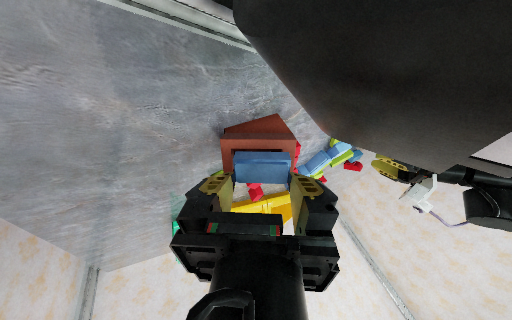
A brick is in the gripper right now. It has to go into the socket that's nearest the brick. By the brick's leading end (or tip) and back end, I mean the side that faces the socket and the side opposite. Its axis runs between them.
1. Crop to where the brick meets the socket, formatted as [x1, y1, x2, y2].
[190, 110, 310, 230]
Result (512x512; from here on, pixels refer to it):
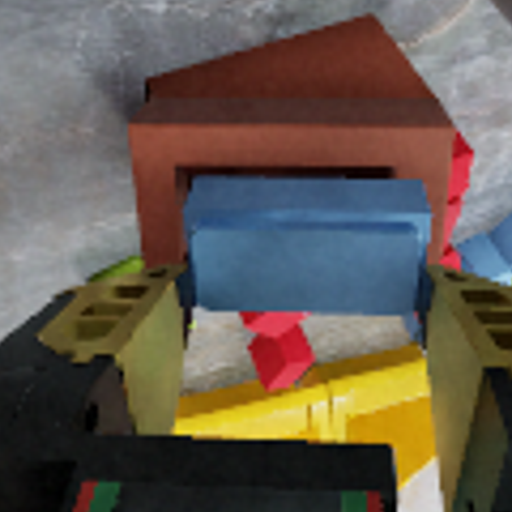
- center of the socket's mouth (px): (284, 216)
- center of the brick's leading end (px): (307, 226)
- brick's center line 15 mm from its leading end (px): (306, 254)
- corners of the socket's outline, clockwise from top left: (173, 164), (397, 166), (390, 266), (181, 262)
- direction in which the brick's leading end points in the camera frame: [0.06, -0.50, 0.87]

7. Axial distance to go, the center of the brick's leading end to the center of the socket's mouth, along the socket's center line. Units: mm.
Hard to tell at this size: about 0 to 19 mm. A closer look would settle it.
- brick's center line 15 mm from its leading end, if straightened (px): (306, 250)
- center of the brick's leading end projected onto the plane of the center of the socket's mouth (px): (307, 219)

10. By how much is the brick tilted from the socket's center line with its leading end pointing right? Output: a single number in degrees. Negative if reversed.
0.2

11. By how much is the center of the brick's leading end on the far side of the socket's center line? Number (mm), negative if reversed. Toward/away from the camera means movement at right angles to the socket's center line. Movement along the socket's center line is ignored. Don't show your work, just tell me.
0.2

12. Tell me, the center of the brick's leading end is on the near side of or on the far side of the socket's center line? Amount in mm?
0.2 mm to the far side

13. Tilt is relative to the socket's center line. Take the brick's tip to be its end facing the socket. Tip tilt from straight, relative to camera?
5.2° toward the camera.

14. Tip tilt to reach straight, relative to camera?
5.2° away from the camera.

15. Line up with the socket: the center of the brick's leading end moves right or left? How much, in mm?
6.9 mm left

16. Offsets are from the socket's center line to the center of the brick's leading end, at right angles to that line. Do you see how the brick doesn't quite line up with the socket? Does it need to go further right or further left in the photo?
It needs to go further left.
